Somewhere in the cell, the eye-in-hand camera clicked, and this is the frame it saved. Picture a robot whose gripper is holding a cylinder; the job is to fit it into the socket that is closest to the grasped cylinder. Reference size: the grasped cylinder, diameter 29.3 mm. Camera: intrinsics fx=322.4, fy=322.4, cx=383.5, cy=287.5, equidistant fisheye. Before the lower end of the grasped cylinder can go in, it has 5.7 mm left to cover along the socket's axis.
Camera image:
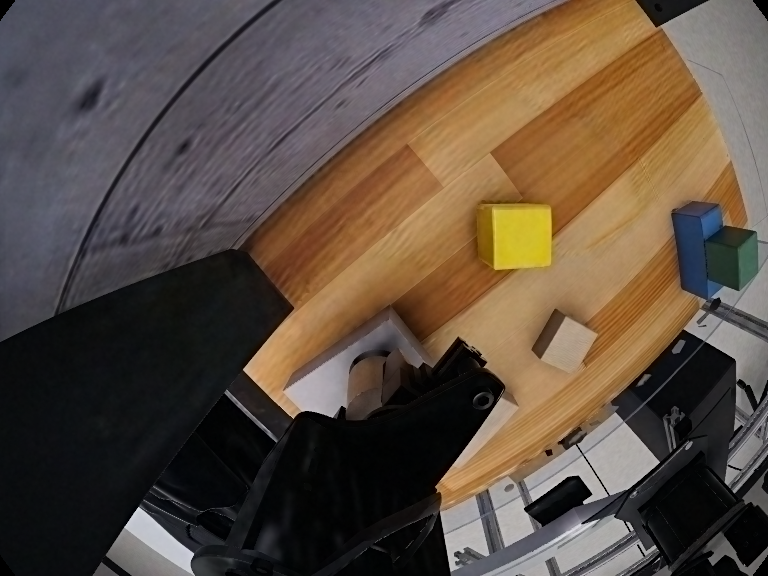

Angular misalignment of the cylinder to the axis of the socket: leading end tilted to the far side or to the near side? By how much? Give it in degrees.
far side, 2°
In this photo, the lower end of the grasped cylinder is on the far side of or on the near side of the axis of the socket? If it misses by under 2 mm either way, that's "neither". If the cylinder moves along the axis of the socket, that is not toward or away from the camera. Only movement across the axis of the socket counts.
neither
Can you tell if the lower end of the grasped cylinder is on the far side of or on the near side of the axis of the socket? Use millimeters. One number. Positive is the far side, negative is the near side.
0.4
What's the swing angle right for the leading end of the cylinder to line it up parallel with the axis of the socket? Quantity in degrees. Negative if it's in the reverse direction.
5
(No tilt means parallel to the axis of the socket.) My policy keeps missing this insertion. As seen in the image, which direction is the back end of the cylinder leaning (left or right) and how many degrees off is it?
Right, 5 degrees
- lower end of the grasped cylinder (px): (377, 381)
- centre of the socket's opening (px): (377, 375)
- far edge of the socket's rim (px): (375, 398)
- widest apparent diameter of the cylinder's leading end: 58 px
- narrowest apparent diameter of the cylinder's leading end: 49 px
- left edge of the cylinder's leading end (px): (348, 380)
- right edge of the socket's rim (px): (406, 377)
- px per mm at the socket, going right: 1.9
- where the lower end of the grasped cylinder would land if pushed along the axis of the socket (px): (377, 375)
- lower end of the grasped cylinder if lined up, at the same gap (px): (377, 380)
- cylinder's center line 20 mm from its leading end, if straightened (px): (375, 404)
